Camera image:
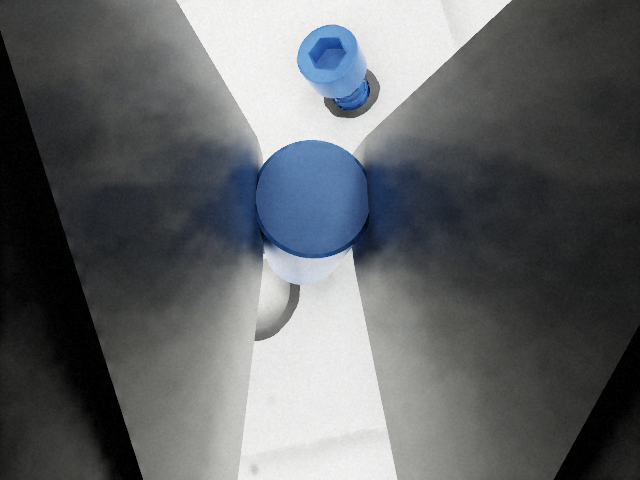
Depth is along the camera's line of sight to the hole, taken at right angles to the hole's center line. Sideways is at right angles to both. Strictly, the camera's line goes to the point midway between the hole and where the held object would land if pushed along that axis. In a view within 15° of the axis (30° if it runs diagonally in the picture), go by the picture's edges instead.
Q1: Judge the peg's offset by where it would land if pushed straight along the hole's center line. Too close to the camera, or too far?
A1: Too close.
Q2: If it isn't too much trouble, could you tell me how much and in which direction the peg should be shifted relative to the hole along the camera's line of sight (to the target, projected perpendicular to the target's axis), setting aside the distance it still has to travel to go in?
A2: 9.0 mm away from the camera
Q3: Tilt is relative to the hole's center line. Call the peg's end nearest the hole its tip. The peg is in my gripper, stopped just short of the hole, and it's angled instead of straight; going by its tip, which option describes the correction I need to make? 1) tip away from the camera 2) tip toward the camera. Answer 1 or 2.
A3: 2
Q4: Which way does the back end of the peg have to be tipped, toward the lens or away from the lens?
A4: Away from the lens
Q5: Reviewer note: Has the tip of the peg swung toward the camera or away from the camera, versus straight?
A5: The tip has swung 20° away from the camera.
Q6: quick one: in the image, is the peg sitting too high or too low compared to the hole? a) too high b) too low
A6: a
